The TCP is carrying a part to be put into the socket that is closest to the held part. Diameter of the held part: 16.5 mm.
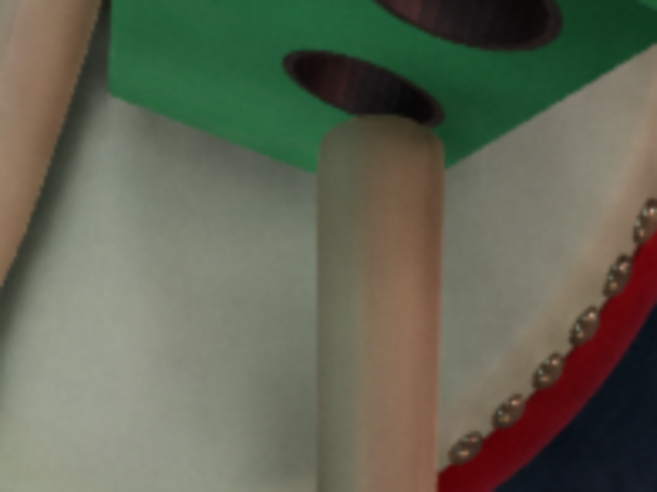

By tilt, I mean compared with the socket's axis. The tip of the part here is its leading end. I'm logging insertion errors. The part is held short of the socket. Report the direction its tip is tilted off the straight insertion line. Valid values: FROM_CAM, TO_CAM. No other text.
FROM_CAM
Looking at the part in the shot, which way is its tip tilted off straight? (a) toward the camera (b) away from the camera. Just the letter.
b
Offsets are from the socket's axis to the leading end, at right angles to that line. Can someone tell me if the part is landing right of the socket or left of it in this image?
It's landing right of it.
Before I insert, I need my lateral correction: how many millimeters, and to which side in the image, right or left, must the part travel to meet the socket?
3 mm, left
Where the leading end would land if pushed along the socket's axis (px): (390, 91)
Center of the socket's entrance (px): (364, 92)
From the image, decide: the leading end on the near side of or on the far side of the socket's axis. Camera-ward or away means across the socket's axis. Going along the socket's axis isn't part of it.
Near side
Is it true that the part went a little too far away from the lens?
No
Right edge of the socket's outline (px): (434, 116)
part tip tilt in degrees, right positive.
-15
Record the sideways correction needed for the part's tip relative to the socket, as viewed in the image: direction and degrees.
Right, 15°
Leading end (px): (381, 128)
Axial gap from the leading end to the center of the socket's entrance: 4 mm
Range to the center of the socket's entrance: 15.5 cm
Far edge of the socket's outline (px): (359, 114)
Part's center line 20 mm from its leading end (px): (379, 294)
